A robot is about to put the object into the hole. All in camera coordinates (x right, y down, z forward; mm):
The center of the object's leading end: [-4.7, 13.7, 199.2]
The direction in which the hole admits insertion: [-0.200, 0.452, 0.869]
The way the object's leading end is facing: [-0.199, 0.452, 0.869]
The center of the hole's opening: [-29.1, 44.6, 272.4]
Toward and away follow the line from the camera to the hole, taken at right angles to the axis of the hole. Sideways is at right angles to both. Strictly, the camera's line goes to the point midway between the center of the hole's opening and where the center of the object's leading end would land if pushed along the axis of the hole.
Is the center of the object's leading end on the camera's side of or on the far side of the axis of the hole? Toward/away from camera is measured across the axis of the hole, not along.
camera's side
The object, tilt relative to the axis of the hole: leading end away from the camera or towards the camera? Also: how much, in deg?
0 deg
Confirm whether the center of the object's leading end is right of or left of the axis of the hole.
right
